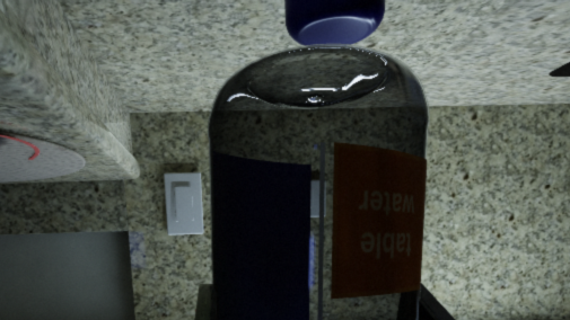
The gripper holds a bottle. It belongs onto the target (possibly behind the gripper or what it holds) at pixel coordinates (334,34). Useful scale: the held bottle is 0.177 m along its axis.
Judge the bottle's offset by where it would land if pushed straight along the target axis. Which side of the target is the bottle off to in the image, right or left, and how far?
Left, 5.8 mm
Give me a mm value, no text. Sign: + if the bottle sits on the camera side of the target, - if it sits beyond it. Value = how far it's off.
2.1
